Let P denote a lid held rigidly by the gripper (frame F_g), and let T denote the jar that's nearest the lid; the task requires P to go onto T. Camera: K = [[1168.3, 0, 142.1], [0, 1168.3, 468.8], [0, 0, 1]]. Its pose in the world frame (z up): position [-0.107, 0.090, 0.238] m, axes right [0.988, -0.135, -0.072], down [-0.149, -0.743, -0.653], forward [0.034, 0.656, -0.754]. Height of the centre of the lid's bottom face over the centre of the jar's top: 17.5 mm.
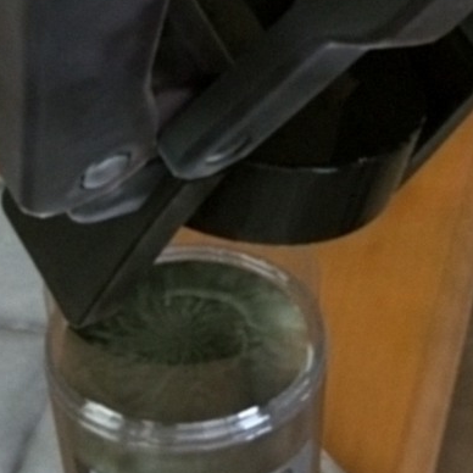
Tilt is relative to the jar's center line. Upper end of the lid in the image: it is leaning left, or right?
right

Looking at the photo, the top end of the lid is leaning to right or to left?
right

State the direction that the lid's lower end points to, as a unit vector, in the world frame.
[-0.24, 0.06, -0.97]

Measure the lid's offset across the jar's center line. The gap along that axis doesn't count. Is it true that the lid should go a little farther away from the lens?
No

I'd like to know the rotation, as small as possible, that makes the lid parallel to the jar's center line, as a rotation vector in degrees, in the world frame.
[-4, -14, 0]

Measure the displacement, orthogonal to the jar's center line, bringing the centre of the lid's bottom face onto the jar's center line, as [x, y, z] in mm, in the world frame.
[-9.7, -5.6, 0.0]

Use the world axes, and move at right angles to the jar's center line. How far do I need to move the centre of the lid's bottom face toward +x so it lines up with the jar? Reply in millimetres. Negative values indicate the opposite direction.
-10

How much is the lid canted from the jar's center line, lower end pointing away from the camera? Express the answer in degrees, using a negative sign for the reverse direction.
2

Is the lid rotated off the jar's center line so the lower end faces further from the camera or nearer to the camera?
further
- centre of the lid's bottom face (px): [238, 137]
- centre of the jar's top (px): [180, 273]
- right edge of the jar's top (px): [321, 267]
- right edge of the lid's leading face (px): [395, 162]
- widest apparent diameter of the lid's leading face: 330 px
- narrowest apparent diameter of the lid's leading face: 189 px
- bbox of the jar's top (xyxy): [43, 190, 319, 371]
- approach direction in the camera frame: [0.07, 0.65, 0.75]
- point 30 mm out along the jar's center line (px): [169, 87]
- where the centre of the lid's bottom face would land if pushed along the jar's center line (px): [239, 240]
